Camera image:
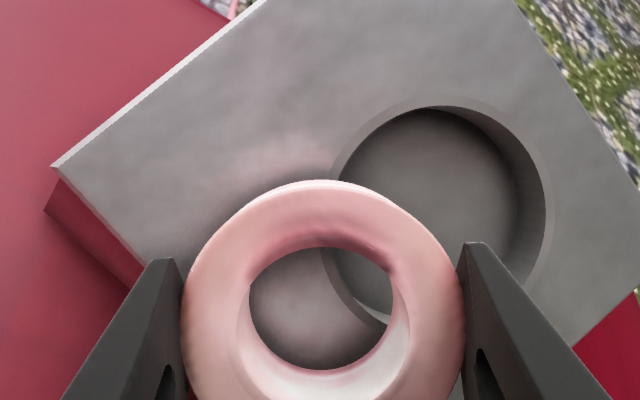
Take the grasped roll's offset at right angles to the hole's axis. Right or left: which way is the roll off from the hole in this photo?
It's off to the left.
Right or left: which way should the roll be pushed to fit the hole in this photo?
It should be pushed to the right.
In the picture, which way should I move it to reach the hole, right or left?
right
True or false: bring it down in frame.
False
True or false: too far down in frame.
True
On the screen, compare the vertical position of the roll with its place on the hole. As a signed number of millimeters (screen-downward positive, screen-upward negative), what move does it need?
-12.9 mm
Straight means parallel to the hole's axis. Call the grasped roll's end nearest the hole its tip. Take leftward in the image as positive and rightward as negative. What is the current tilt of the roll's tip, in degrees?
-11°
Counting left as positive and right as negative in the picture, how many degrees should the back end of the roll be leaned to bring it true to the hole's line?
-11°
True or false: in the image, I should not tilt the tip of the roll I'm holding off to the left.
False
